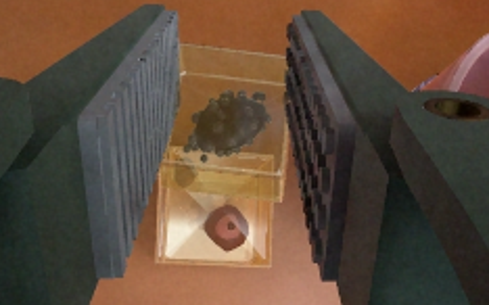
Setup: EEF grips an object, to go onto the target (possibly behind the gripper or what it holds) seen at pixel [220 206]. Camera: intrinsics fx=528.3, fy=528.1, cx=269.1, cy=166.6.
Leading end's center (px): [229, 134]
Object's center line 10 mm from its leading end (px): [228, 117]
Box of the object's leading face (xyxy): [158, 71, 294, 203]
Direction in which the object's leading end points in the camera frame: [-0.06, 0.34, 0.94]
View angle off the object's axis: 23.3°
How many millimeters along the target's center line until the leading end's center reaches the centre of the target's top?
Hard to tell from nearly end-on: about 7 to 22 mm. A side view would settle it.
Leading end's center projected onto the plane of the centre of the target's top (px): [218, 150]
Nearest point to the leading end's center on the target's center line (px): [232, 197]
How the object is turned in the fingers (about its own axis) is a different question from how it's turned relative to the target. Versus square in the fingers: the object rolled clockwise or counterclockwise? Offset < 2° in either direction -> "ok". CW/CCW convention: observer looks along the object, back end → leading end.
Clockwise
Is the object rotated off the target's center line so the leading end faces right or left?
Right
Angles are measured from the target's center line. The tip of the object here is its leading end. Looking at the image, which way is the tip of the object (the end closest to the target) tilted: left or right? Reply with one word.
right
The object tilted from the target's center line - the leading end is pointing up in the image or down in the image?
Down
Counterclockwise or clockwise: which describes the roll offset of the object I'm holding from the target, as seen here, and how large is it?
Clockwise, 5.6°.
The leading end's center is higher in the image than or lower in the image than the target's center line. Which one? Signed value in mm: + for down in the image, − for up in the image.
-15.6
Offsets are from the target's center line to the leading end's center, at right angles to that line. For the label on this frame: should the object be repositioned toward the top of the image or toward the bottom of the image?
Bottom
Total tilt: 13.8°
